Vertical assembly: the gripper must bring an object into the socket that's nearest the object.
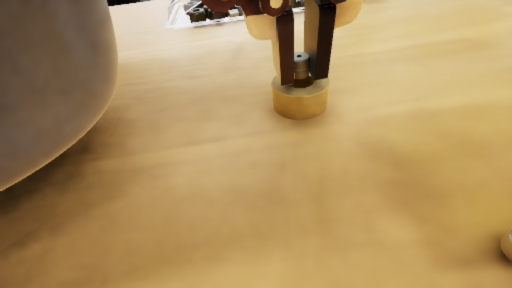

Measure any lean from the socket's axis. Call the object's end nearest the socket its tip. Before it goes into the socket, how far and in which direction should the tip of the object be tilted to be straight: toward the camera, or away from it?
6° toward the camera
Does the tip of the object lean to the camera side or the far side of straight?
It leans to the far side, by 6°.
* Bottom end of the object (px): (299, 74)
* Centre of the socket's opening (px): (300, 80)
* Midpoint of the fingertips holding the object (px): (299, 71)
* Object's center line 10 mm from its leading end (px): (299, 56)
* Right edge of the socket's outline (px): (314, 80)
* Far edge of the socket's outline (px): (300, 74)
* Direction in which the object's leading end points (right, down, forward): [0.13, 0.67, 0.73]
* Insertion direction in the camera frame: [0.09, 0.74, 0.66]
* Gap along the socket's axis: 0.004 m
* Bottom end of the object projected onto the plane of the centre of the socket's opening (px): (299, 81)
